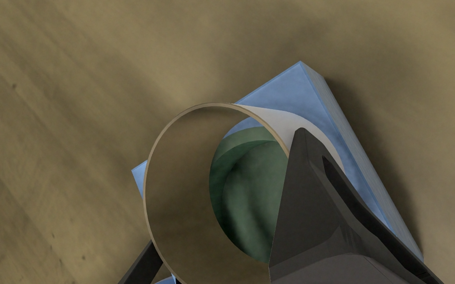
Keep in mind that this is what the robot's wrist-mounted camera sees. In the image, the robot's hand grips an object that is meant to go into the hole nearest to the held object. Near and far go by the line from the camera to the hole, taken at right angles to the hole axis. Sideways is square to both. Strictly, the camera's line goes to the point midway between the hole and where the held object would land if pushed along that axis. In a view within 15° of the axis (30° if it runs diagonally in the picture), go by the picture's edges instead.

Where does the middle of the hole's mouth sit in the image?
[262, 216]

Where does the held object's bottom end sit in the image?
[268, 188]

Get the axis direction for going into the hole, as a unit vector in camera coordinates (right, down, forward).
[0.47, 0.01, 0.88]

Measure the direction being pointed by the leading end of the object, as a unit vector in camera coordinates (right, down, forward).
[0.57, -0.01, 0.82]

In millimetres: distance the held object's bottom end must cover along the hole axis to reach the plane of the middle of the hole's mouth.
5.9 mm

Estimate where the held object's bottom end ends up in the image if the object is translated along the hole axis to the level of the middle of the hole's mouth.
[272, 187]

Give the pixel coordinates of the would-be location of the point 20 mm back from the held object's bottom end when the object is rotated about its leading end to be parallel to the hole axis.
[252, 192]

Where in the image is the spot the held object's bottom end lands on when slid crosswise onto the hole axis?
[258, 218]

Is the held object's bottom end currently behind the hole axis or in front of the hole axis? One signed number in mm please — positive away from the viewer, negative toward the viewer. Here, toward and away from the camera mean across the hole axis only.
-11.2

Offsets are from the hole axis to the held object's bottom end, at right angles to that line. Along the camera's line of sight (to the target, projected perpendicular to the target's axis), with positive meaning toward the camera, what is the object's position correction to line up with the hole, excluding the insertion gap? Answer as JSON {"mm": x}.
{"mm": -11.2}

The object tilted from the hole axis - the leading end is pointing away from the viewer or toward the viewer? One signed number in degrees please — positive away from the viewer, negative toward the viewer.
-7

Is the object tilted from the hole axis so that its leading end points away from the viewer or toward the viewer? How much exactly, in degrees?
7 degrees toward
